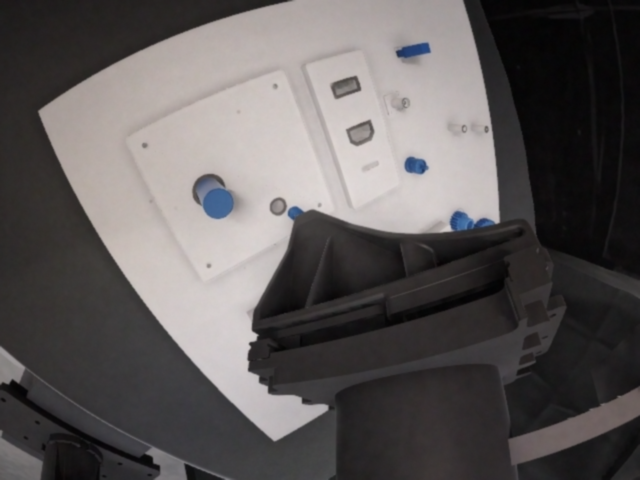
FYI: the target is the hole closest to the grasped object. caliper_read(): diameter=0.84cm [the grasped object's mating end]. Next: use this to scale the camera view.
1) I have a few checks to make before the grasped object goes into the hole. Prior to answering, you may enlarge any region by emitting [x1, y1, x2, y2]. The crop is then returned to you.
[240, 180, 340, 280]
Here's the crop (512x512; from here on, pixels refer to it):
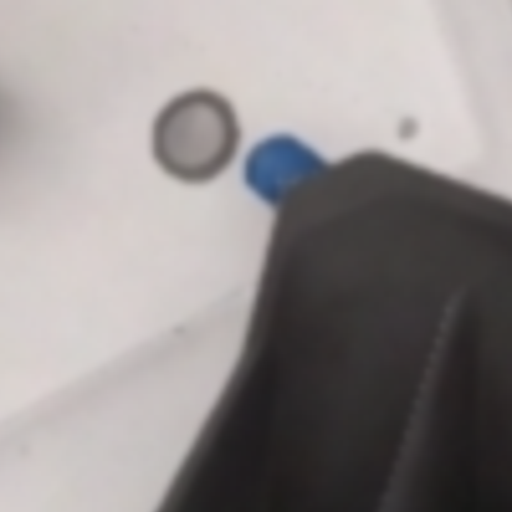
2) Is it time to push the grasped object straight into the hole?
No. Tilt the grasped object's tail end 4.1° left and 7.8° up in the image, pivoting on its leading end. Shift the grasped object 2 mm left and 2 mm down in the image. Then slide it straight in.
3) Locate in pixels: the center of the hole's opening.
(196, 136)
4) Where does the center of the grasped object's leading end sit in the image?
(274, 163)
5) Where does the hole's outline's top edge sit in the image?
(194, 104)
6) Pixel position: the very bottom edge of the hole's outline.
(197, 168)
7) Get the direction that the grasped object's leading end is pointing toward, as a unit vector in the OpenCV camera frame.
[-0.51, -0.42, 0.75]
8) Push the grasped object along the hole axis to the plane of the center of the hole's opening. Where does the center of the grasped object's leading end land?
(209, 123)
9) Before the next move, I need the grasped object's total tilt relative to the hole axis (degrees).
8.8°
